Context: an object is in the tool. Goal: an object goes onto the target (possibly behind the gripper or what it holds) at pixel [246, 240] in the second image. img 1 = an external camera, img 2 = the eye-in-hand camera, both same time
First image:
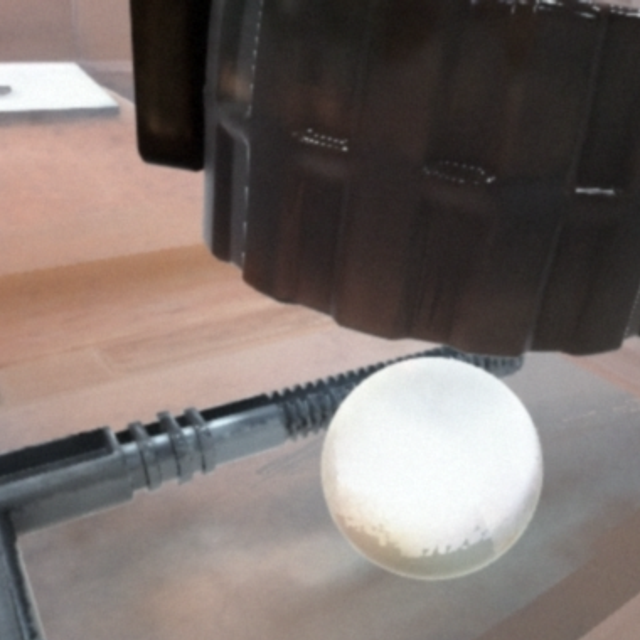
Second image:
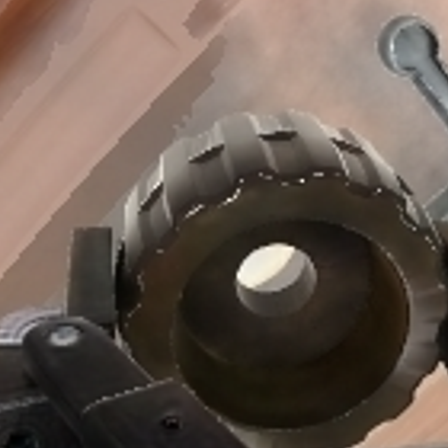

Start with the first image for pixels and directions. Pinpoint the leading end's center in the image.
(441, 254)
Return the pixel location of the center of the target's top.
(433, 374)
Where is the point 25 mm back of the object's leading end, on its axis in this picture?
(479, 47)
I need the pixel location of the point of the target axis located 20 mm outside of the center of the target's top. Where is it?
(435, 249)
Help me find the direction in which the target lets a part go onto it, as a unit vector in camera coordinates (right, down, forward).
[-0.01, 0.84, 0.54]
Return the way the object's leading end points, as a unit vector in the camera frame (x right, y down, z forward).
[-0.16, 0.85, 0.50]
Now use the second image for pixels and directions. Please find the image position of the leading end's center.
(267, 256)
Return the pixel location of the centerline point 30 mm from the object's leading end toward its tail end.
(291, 327)
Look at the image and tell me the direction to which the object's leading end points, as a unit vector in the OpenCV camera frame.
[-0.02, -0.37, 0.93]
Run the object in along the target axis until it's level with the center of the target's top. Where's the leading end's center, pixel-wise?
(241, 224)
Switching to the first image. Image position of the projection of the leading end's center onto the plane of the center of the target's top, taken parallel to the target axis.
(438, 387)
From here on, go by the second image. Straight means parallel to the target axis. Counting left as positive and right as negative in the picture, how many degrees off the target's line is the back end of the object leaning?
8°
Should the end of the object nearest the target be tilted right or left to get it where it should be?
left
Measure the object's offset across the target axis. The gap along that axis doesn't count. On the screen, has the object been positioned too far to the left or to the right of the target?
It has been positioned too far to the left.
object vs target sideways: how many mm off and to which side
1 mm, left
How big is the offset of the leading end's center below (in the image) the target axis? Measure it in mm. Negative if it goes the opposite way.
-4
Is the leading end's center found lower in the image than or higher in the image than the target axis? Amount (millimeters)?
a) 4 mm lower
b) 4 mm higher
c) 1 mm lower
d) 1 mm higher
b
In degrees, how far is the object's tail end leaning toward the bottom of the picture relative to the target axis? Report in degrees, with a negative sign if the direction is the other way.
+4
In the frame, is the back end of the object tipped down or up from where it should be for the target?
down
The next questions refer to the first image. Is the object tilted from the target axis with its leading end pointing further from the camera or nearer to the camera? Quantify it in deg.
Nearer, 3°
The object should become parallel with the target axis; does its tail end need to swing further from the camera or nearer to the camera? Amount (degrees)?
Nearer, 3°
